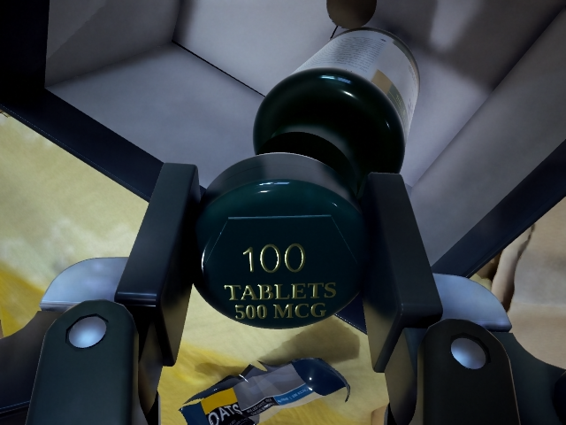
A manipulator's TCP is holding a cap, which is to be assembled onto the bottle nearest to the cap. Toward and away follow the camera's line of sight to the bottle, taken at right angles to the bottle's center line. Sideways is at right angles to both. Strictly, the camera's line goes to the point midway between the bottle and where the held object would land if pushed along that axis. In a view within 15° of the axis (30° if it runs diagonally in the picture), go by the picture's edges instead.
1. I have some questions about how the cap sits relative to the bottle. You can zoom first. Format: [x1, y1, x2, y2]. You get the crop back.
[170, 70, 450, 350]
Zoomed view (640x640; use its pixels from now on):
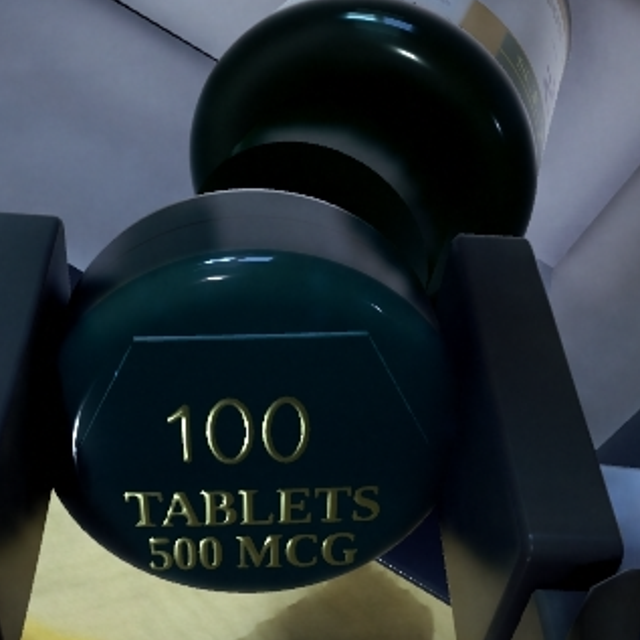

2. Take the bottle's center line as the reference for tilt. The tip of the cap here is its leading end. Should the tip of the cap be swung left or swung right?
It should be swung right.

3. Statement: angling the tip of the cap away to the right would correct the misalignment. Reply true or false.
true

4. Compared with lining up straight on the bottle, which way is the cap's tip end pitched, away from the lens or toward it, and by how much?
Away from the lens, 11°

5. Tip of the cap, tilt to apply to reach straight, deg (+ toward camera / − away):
11°

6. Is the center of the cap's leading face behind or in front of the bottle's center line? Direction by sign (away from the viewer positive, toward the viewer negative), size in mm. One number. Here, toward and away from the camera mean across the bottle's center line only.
0

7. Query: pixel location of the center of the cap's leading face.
(249, 358)

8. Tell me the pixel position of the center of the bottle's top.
(303, 260)

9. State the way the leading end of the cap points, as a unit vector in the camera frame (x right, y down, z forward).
[-0.03, -0.53, 0.85]

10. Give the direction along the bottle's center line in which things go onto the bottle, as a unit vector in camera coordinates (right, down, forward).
[0.33, -0.52, 0.79]

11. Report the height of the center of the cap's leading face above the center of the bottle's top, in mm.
21 mm

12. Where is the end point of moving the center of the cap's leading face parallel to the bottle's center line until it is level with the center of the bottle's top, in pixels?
(306, 264)

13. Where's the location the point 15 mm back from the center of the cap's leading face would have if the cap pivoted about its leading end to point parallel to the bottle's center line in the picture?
(195, 447)
